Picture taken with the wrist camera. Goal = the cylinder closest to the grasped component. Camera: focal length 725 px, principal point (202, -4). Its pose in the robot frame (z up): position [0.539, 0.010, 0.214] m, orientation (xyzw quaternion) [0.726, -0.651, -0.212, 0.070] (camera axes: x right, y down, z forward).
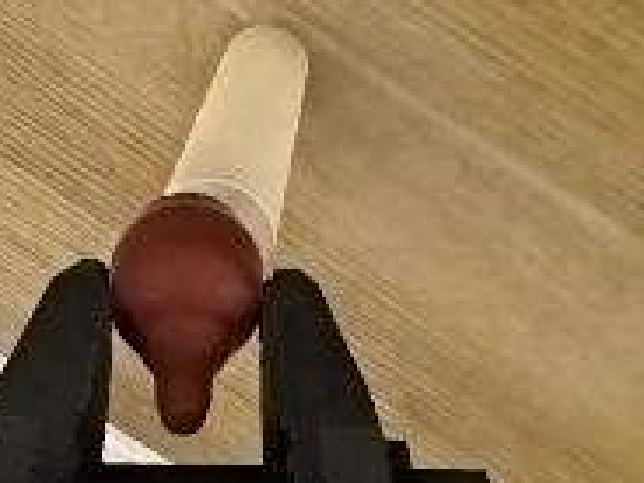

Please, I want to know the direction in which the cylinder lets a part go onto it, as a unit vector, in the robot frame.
[0.00, 0.00, -1.00]

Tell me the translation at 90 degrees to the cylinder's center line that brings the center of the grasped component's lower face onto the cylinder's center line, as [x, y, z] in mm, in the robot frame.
[-7.6, -4.2, 0.0]

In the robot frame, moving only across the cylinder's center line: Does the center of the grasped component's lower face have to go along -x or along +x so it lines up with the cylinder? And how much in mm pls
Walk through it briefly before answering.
Move right ≈ 5.6 mm, along [-0.18, -0.98, 0.00]
Move to the far side ≈ 6.7 mm, along [-0.98, 0.18, 0.00]
x: 5.6 × -0.18 + 6.7 × -0.98 = -7.6 mm
So: -x, 7.6 mm

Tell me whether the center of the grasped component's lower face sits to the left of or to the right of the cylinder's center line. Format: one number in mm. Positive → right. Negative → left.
-5.6

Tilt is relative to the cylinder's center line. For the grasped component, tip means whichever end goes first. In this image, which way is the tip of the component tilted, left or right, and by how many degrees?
Left, 12 degrees

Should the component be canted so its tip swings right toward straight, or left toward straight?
Right

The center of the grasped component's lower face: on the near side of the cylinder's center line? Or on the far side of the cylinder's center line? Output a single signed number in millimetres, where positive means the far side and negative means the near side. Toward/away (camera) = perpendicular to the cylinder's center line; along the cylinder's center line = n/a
-6.7

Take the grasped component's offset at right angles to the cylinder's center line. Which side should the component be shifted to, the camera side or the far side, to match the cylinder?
The far side, 6.7 mm.

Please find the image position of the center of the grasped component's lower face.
(187, 237)

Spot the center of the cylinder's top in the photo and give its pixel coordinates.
(214, 231)

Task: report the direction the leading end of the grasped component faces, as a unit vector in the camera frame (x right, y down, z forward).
[0.00, -0.39, 0.92]

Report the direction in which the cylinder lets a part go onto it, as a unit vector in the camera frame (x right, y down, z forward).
[0.22, -0.38, 0.90]

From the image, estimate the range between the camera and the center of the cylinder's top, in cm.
18.5 cm

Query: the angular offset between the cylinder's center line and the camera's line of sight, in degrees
42°

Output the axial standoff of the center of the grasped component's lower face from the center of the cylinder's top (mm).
12.4 mm

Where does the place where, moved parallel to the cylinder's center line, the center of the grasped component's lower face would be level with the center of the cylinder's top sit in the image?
(199, 202)

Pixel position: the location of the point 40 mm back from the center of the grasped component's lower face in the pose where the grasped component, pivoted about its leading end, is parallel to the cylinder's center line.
(133, 391)
